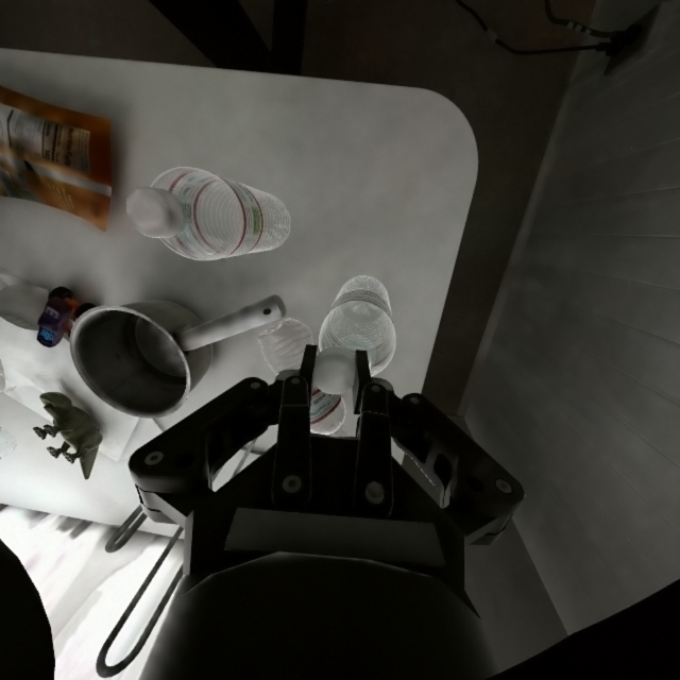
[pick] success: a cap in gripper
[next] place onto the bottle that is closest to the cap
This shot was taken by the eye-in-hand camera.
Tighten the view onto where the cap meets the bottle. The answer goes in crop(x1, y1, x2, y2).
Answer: crop(280, 300, 390, 410)
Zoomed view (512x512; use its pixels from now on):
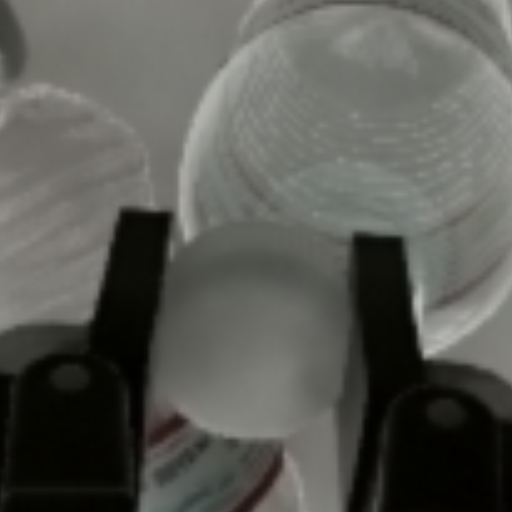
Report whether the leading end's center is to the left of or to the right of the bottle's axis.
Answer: left
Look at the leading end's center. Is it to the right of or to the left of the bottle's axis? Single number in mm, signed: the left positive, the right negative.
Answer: 11.4
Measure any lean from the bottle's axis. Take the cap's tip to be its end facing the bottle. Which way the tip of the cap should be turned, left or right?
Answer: It should be turned to the right.
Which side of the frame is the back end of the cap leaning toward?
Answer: Right
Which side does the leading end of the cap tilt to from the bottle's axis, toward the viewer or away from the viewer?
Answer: away
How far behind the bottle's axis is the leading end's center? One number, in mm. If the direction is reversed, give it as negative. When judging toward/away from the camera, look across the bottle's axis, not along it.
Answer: -1.0
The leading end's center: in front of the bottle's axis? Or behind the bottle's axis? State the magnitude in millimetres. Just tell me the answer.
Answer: in front, 1.0 mm
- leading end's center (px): (253, 315)
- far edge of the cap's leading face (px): (236, 405)
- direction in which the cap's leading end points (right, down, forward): [-0.01, -0.29, 0.96]
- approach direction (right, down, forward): [0.11, -0.37, 0.92]
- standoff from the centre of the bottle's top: 17.8 mm
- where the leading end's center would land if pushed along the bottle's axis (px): (269, 260)
